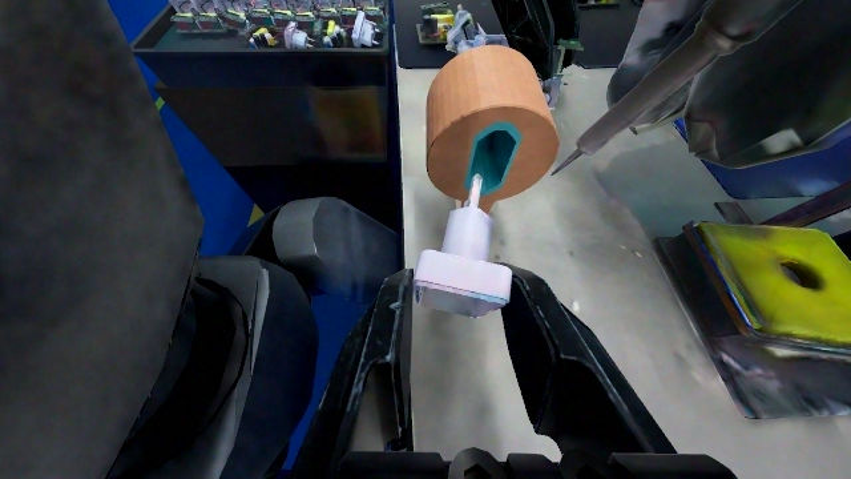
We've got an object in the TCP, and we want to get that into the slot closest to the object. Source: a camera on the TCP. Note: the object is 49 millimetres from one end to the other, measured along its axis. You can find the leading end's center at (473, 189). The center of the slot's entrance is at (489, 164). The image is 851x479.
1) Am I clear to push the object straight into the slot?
Not yet. Swing the object's tail end 13.9 deg right and 3.1 deg toward the camera, pivoting on its leading end. Move the object 8.4 mm right and 3.6 mm away from the camera. Then guide it straight in.

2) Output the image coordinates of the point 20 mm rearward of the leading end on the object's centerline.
(465, 231)

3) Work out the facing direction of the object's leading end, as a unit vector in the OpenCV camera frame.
[0.22, -0.90, 0.37]

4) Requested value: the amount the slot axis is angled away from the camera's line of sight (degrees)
46.4 deg

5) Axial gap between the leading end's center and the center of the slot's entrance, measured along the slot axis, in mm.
15.1 mm

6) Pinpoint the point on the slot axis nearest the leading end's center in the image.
(494, 191)

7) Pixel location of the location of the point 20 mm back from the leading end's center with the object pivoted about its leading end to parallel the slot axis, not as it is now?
(477, 230)

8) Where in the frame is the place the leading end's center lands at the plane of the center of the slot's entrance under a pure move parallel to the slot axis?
(470, 162)
